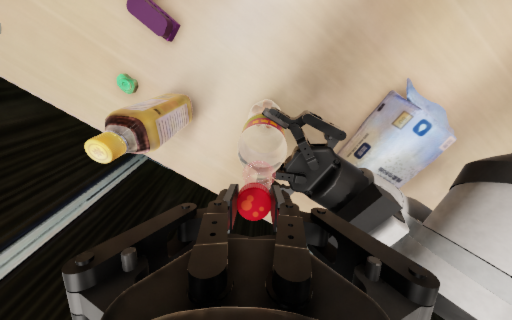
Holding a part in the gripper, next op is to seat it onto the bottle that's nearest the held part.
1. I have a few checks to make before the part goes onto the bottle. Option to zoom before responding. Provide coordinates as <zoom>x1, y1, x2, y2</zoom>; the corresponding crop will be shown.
<zoom>200, 140, 300, 240</zoom>
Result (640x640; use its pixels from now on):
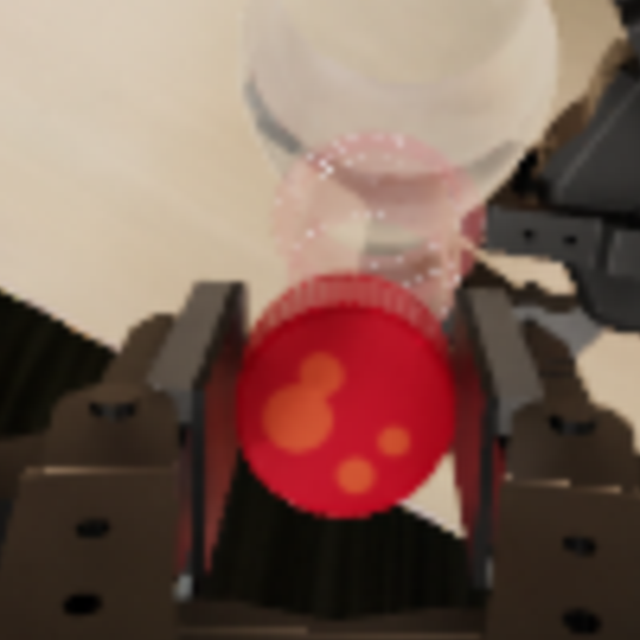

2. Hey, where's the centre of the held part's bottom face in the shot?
x=347, y=371

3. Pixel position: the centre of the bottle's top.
x=371, y=284

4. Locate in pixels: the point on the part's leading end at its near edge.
x=354, y=270

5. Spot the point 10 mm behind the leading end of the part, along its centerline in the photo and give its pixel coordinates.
x=346, y=398

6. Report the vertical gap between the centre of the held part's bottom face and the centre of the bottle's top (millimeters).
8.8 mm

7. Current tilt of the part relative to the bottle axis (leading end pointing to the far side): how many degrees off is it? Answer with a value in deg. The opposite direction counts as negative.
22

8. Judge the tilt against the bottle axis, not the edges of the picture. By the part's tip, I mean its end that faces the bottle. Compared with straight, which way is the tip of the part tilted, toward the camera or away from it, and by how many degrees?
Away from the camera, 22°

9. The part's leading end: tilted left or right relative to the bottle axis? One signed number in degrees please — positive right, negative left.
-2

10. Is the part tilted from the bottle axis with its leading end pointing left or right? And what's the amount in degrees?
Left, 2 deg

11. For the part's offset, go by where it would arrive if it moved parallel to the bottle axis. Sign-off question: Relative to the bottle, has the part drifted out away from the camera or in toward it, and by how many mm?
Out away from the camera, 9.0 mm

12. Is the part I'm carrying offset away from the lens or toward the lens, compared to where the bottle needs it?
It's offset away from the lens.

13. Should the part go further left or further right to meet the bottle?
right
